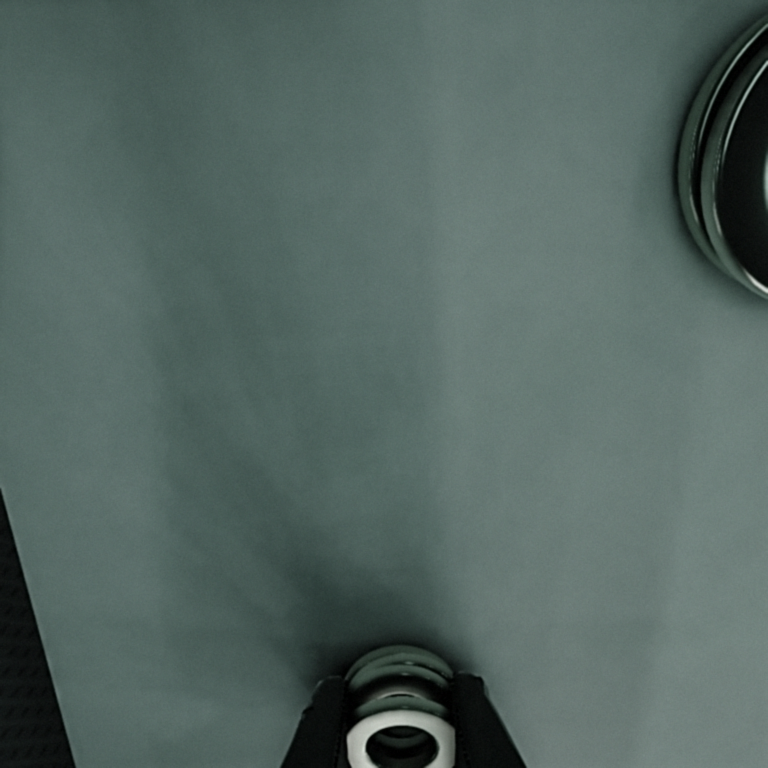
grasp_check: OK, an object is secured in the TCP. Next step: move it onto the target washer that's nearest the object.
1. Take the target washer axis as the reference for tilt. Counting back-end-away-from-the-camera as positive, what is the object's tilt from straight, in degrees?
9 degrees

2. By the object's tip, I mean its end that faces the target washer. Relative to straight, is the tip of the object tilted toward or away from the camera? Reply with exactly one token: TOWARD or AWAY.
TOWARD

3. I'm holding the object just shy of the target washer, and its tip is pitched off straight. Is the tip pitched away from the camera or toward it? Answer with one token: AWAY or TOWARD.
TOWARD
